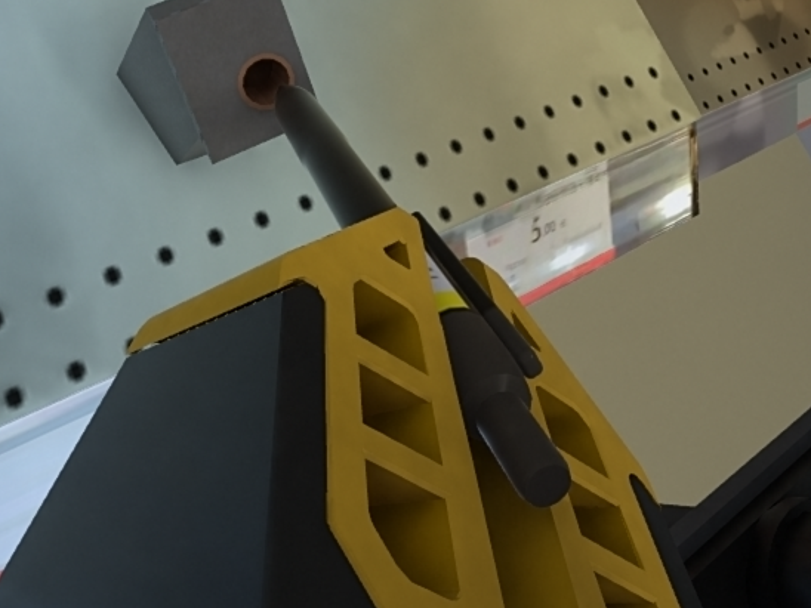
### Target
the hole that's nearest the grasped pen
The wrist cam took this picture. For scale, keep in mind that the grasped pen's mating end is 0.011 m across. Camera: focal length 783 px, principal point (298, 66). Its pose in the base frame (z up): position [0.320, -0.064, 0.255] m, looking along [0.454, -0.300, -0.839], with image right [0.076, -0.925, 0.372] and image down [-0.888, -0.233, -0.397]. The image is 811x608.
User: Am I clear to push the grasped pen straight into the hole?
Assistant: Not yet. Tilt the grasped pen's tail end 2.7 degrees right and 2.8 degrees up in the image, pivoting on its leading end. Shift the grasped pen 4.5 mm left and 2.3 mm up in the image. Then guide it straight in.

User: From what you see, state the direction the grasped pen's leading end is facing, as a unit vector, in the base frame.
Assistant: [0.63, -0.03, -0.77]

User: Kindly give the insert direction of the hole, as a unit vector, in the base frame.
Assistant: [0.59, 0.00, -0.81]

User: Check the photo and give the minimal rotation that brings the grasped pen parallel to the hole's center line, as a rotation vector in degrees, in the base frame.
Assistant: [1, 3, 1]
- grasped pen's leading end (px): (283, 90)
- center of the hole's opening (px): (266, 81)
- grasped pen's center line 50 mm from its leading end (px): (327, 154)
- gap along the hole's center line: 1.2 mm
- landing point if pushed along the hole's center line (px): (282, 89)
